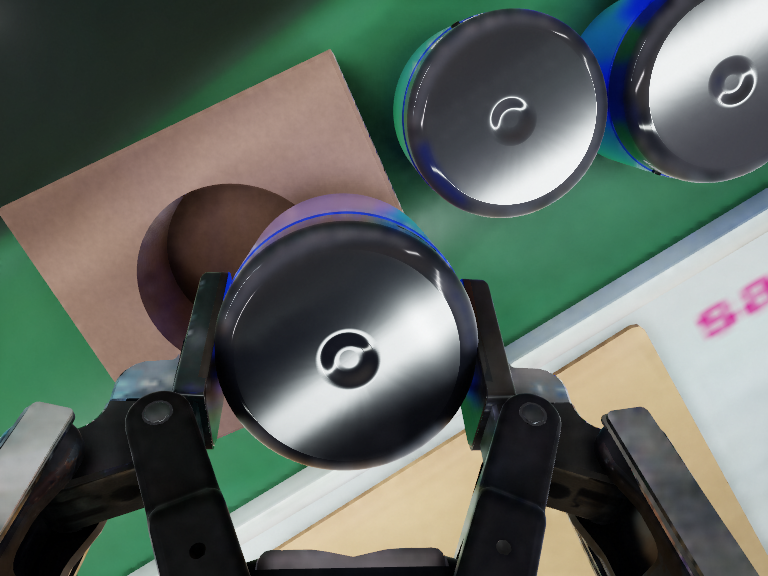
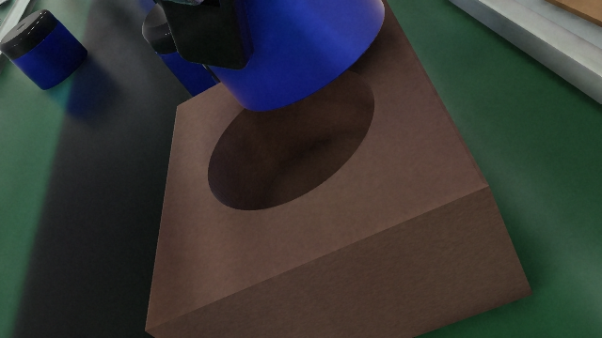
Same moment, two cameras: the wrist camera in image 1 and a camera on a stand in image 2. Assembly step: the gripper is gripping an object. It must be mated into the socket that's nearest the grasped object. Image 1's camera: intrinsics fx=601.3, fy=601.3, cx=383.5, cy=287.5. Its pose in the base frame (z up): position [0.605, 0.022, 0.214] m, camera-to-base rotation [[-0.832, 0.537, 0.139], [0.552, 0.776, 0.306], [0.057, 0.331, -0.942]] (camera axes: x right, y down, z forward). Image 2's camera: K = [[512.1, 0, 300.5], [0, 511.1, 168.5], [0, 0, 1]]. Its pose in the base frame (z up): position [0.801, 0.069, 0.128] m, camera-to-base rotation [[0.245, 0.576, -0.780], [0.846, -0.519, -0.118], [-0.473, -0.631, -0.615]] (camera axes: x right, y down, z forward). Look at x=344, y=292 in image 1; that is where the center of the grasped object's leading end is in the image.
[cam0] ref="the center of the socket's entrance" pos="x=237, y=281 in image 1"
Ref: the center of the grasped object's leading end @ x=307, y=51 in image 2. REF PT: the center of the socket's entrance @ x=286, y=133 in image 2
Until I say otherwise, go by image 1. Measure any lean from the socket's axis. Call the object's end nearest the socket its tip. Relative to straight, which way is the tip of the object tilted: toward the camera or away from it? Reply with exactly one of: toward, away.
away
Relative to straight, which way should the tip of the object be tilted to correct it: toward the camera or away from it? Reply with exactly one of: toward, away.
toward
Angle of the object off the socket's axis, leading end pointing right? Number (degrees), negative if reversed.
0
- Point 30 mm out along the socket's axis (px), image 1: x=217, y=319
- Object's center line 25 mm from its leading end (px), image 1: x=346, y=318
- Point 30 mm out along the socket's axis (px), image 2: x=234, y=61
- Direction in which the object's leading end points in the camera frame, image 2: [0.52, 0.64, 0.56]
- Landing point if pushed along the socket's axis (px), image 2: x=316, y=65
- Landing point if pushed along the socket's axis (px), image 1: x=344, y=285
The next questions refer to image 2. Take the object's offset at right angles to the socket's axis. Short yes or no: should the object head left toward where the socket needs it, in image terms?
Yes
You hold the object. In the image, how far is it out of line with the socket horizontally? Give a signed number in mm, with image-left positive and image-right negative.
-21 mm
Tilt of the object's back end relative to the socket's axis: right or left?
Left
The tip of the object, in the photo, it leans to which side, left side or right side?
right
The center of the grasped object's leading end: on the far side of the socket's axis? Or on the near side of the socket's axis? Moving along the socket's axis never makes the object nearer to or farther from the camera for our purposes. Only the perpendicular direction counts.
Far side
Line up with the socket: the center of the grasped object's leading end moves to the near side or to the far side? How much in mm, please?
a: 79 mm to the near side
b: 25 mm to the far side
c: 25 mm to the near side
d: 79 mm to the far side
c
